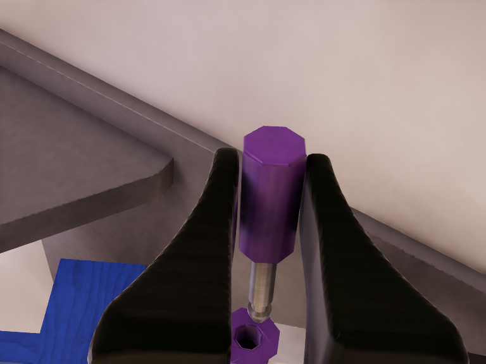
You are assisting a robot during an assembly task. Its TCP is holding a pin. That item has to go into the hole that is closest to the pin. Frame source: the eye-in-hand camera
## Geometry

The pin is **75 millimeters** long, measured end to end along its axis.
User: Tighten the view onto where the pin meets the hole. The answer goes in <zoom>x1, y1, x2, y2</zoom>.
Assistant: <zoom>200, 244, 320, 364</zoom>
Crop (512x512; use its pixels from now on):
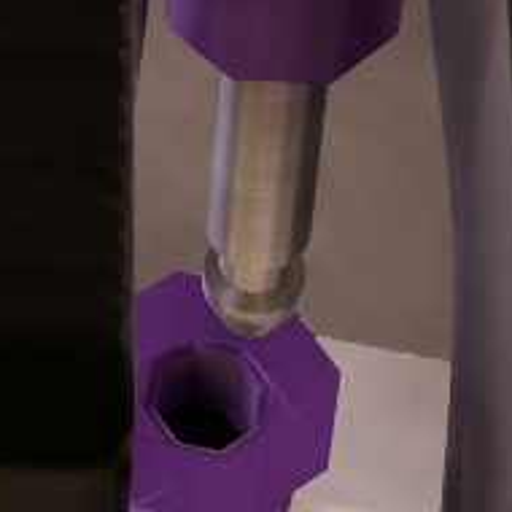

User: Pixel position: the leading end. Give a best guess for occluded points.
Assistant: [250, 317]

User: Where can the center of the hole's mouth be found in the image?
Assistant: [208, 396]

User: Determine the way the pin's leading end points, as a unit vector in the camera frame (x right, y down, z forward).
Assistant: [-0.04, 0.74, 0.67]

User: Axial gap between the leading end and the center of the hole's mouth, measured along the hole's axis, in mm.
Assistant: 14.0 mm

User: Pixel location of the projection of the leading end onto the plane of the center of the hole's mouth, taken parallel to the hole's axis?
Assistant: [231, 400]

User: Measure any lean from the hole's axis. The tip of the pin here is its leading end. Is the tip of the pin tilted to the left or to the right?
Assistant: The tip is tilted to the right.

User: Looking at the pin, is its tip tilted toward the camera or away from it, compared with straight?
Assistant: toward

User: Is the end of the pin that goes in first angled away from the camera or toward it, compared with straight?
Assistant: toward
